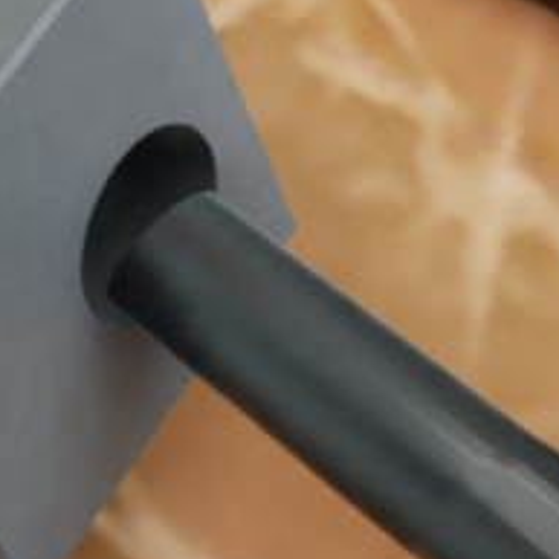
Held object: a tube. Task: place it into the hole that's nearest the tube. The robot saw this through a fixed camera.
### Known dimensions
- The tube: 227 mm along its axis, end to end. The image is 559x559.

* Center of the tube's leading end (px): (161,249)
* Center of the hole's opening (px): (150,226)
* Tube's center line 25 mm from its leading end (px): (437,468)
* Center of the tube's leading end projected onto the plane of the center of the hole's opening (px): (137,241)
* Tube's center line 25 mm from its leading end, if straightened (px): (483,349)
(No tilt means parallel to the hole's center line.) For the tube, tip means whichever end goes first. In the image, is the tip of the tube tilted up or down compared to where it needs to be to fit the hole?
up
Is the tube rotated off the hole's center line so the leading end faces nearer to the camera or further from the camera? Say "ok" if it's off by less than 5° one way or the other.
Nearer
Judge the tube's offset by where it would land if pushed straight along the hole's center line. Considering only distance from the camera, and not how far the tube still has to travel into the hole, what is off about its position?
It is too close to the camera
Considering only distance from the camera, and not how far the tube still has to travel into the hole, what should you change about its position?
Move it farther from the camera
